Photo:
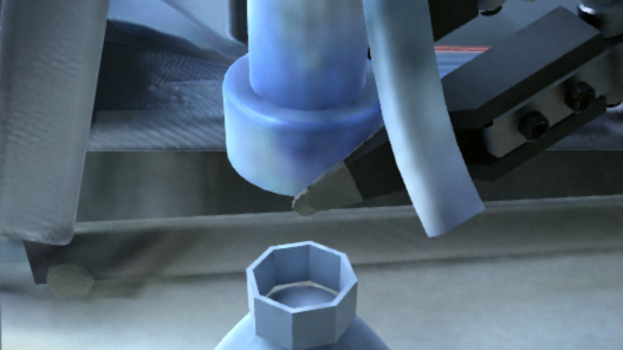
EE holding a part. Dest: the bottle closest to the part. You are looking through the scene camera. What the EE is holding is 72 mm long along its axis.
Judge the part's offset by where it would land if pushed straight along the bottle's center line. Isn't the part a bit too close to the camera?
Yes
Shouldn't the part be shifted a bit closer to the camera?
No
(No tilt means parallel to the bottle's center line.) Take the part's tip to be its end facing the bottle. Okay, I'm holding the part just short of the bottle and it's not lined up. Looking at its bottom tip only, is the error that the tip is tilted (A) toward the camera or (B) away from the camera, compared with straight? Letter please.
B
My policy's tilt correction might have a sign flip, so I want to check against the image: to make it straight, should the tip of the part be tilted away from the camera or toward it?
The tip should be tilted toward the camera.
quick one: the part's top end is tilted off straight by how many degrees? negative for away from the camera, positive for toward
+7.1°
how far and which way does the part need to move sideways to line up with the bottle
1 mm left
